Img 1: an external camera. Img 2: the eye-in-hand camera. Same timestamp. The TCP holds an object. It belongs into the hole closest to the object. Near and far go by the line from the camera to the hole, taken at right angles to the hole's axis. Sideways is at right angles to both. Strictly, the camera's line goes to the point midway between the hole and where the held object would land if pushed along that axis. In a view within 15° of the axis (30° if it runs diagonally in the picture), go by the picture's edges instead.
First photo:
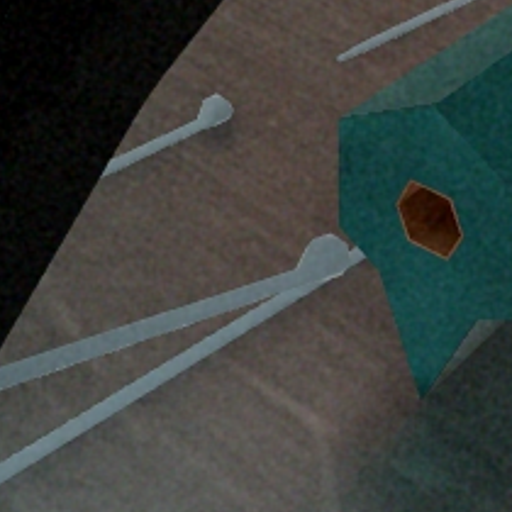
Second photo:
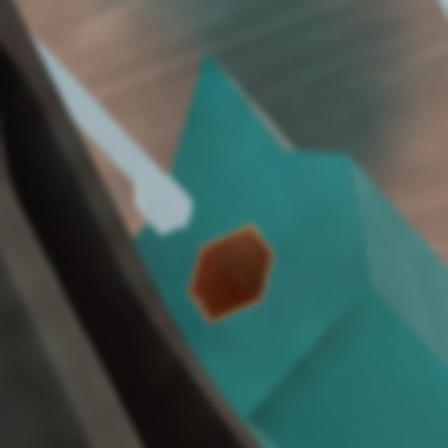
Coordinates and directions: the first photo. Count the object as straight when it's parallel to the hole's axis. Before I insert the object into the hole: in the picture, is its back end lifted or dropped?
Lifted
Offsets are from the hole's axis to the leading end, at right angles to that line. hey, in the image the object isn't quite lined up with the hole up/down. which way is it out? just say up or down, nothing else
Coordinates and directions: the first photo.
up
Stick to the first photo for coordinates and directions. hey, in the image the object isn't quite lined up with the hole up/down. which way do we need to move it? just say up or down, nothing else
down
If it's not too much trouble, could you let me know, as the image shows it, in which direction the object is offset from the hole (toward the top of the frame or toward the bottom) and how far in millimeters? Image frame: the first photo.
Toward the top of the frame, 3 mm
